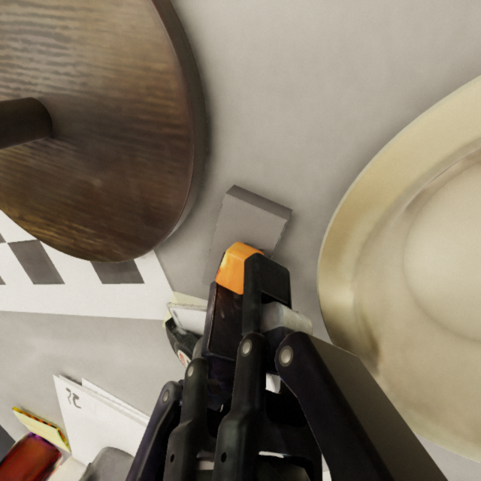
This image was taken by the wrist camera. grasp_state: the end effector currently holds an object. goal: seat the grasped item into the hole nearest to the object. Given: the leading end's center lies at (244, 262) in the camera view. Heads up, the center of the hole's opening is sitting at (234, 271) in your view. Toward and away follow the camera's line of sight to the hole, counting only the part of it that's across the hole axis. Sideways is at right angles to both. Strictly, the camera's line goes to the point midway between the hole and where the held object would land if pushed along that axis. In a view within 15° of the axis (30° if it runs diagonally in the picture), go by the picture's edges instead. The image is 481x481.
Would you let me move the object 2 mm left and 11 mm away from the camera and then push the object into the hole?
Not yet. Swing the object's tail end 9° right and 4° away from the camera, pivoting on its leading end. Then make that move, and slide it straight in.
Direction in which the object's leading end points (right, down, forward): [0.45, -0.35, 0.82]
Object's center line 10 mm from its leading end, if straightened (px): (237, 273)
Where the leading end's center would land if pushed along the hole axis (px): (246, 259)
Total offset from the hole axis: 11 mm
